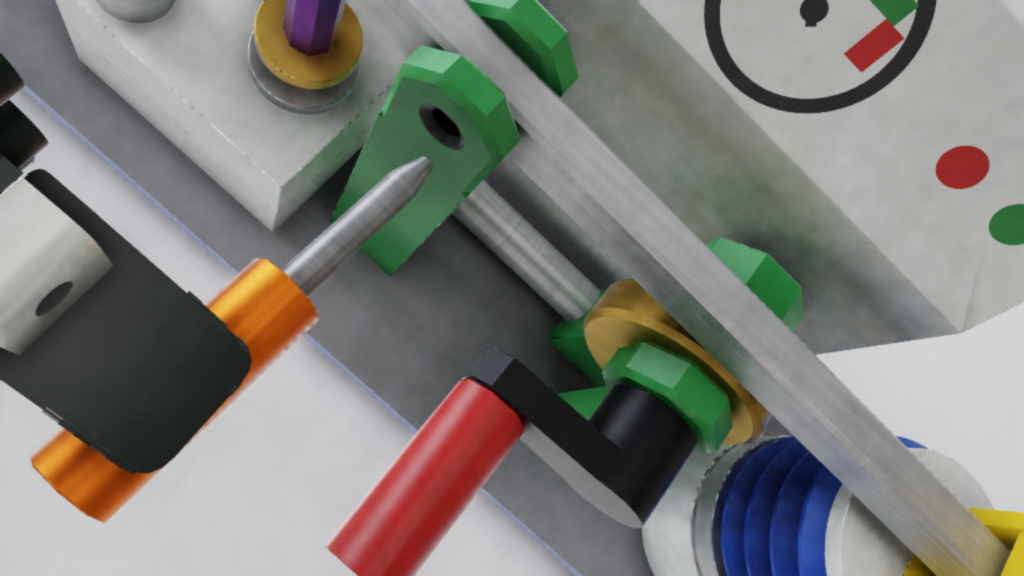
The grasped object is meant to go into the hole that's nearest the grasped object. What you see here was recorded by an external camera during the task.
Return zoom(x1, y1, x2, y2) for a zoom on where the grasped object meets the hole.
zoom(270, 70, 510, 310)
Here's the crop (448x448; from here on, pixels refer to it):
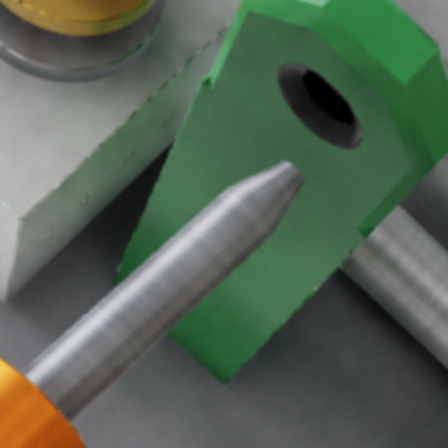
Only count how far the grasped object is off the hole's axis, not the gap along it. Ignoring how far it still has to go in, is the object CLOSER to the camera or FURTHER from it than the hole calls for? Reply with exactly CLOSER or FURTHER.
CLOSER
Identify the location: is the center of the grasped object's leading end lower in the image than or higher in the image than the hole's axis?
Lower
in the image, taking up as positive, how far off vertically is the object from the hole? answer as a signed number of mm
-2.6 mm
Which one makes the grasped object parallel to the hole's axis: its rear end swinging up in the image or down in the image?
Down
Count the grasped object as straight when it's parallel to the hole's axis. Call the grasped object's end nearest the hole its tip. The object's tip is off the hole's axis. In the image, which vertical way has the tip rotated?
Down
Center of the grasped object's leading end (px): x=293, y=173
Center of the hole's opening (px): x=319, y=106
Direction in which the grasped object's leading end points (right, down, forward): [0.63, -0.67, 0.39]
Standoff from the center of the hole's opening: 7.4 mm
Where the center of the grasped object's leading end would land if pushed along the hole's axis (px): x=342, y=123
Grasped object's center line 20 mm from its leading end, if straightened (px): x=149, y=317
